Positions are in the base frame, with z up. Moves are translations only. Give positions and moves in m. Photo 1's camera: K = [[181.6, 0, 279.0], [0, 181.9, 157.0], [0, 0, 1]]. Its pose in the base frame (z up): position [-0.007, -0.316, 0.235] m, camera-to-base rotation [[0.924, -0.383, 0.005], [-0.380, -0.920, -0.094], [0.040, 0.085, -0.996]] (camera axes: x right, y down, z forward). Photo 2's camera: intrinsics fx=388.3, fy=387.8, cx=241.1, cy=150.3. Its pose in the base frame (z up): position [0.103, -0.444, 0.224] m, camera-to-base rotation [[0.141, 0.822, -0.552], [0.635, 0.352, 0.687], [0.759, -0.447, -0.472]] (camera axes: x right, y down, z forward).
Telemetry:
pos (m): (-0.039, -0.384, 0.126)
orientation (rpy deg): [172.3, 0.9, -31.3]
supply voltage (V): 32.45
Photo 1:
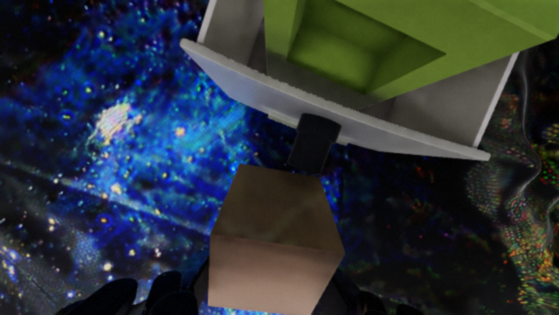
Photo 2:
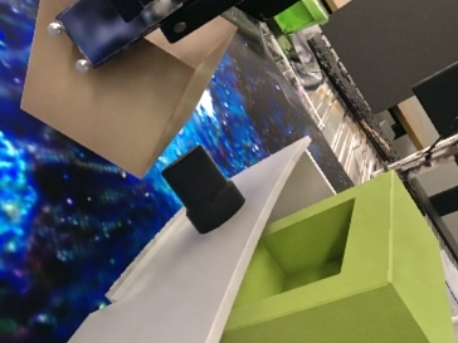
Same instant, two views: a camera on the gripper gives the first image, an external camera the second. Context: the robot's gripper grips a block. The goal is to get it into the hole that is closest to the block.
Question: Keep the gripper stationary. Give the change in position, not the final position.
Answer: (0.000, 0.000, 0.000)
